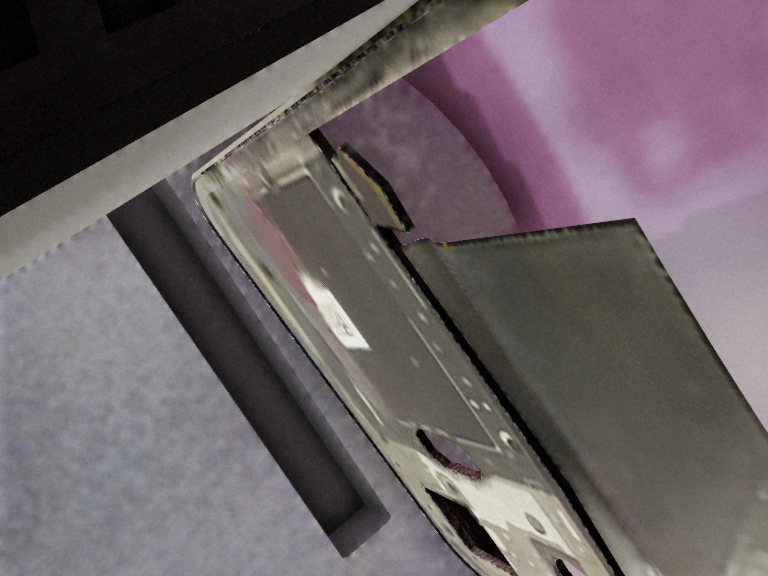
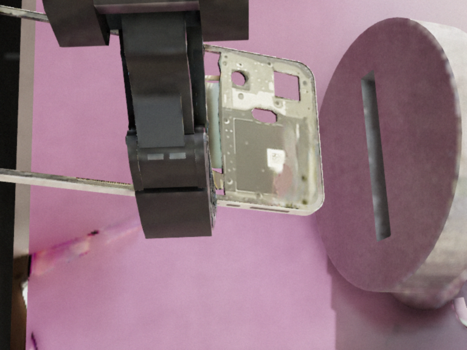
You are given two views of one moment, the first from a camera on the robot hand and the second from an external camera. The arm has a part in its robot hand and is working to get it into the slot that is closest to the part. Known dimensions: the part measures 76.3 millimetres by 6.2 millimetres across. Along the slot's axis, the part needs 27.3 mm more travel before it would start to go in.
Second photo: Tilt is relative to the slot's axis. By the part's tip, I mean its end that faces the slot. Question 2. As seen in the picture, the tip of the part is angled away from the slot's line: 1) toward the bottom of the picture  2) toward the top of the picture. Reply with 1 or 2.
1
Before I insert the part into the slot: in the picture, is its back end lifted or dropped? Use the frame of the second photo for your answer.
Lifted
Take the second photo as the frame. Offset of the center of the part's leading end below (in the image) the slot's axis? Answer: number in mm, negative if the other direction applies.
-4
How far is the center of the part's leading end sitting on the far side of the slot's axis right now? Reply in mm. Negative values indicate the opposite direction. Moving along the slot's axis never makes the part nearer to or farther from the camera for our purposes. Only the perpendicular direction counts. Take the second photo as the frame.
8
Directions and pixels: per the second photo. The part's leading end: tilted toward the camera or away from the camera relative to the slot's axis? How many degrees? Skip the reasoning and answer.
toward, 0.5°
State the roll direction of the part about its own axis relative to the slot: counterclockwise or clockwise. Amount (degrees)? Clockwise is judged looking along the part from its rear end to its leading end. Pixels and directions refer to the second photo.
counterclockwise, 3.6°
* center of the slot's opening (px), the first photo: (247, 361)
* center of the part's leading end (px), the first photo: (348, 381)
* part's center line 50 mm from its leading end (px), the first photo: (544, 424)
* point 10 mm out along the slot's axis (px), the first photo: (262, 362)
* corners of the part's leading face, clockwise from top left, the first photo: (195, 209), (230, 184), (479, 529), (453, 556)
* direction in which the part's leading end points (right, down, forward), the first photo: [-0.42, 0.02, 0.91]
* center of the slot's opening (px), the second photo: (375, 154)
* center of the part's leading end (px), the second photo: (316, 138)
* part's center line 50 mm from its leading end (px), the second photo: (217, 123)
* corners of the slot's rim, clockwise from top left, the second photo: (360, 78), (373, 69), (391, 235), (376, 242)
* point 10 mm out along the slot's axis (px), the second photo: (356, 152)
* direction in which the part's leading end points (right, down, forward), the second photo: [0.92, 0.12, 0.38]
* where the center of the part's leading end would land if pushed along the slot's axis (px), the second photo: (367, 144)
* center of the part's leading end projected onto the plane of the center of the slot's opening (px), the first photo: (295, 373)
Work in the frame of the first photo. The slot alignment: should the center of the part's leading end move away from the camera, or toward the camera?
toward
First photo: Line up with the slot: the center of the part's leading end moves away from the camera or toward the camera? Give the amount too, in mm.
toward, 9 mm
